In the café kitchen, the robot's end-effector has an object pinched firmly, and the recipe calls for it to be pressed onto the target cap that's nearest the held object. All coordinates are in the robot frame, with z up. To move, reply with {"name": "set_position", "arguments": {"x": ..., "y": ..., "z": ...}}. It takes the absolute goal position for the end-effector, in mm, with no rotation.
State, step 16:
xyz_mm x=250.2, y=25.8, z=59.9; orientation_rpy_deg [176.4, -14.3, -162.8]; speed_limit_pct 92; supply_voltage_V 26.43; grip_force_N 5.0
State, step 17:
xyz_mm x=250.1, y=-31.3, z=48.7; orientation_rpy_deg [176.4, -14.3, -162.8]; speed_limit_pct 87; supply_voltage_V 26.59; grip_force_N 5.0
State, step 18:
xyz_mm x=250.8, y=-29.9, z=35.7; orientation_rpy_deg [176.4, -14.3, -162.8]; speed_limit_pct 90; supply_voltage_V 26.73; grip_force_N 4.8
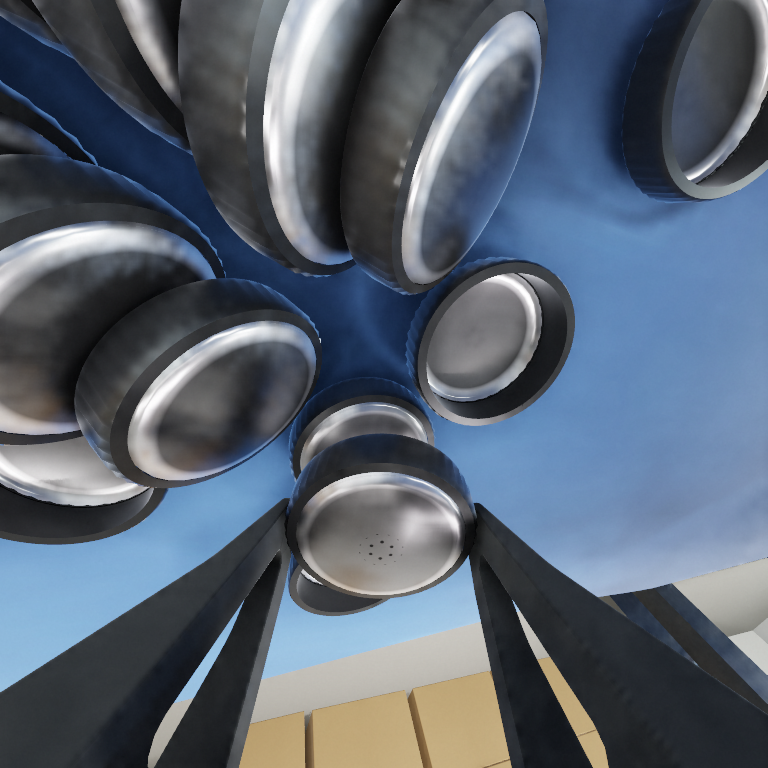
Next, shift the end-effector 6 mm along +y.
{"name": "set_position", "arguments": {"x": 250.8, "y": -23.9, "z": 35.7}}
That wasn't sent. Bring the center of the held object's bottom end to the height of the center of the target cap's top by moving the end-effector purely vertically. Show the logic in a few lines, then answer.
Now at x=250.8, y=-29.9, z=35.7
Move by x=0.0, y=0.0, z=-17.2
x: 250.8 + 0.0 = 250.8
y: -29.9 + 0.0 = -29.9
z: 35.7 - 17.2 = 18.5
Answer: {"name": "set_position", "arguments": {"x": 250.8, "y": -29.9, "z": 18.5}}
